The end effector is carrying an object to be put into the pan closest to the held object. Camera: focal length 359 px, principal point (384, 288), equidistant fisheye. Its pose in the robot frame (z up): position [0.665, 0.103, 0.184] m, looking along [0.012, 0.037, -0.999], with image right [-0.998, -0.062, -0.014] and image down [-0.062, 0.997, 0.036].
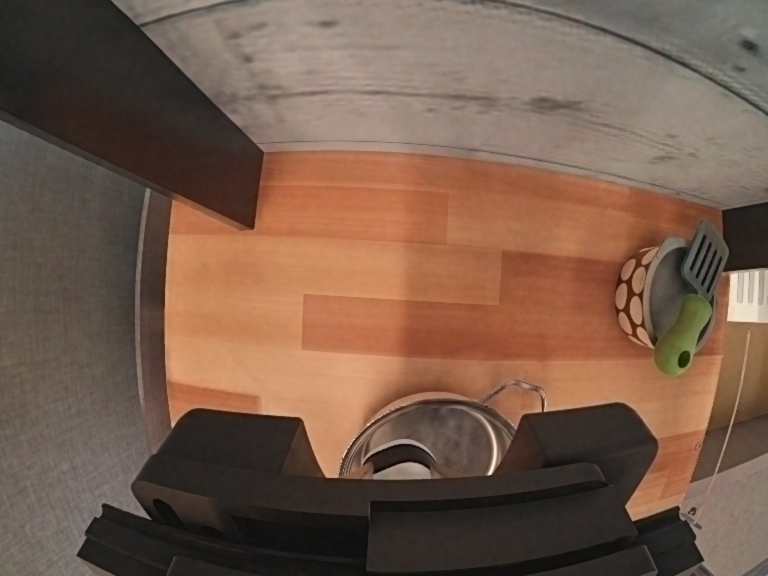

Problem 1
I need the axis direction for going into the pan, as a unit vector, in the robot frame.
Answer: [0.00, 0.00, -1.00]

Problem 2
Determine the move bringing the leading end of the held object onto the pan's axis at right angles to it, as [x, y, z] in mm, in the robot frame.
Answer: [-19.4, 11.6, 0.0]

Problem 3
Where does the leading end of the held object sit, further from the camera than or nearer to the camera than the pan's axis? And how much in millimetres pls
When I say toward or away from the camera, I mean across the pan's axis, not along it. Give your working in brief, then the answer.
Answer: Leading end at (399, 469), pan at (436, 488)
Gap along the axis ≈ 2.0 mm
Pushed straight in, it lands at (399, 467)
Its miss has a component of 25.3 px nearer to the camera
Scale that way ≈ 1.65 px/mm
Offset = 25.3 / 1.65 = 15.3 mm
Answer: 15.3 mm nearer

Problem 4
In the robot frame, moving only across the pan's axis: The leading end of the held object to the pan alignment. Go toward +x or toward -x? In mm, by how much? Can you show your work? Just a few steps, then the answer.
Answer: Move to the right ≈ 16.6 mm, along [-0.98, -0.21, 0.00]
Move further from the camera ≈ 15.3 mm, along [-0.21, 0.98, 0.00]
x: 16.6 × -0.98 + 15.3 × -0.21 = -19.5 mm
Answer: 19.5 mm -x

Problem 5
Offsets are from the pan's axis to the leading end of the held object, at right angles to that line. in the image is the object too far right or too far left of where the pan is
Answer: too far left

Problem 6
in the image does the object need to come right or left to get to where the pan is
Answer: right

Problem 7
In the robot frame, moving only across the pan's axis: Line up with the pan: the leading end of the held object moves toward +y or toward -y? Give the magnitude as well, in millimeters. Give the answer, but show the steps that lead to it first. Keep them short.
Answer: Move to the right ≈ 16.6 mm, along [-0.98, -0.21, 0.00]
Move further from the camera ≈ 15.3 mm, along [-0.21, 0.98, 0.00]
y: 16.6 × -0.21 + 15.3 × 0.98 = 11.5 mm
Answer: 11.5 mm +y

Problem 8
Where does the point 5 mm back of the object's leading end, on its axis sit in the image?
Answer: (399, 474)

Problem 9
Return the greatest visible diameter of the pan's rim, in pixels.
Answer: 191

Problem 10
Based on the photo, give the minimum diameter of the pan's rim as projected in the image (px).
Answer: 151

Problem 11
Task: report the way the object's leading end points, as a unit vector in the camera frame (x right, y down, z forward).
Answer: [0.01, 0.02, 1.00]

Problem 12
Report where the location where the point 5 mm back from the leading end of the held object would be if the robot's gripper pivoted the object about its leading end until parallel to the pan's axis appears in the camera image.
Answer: (399, 475)

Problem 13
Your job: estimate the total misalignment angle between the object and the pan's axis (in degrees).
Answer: 4
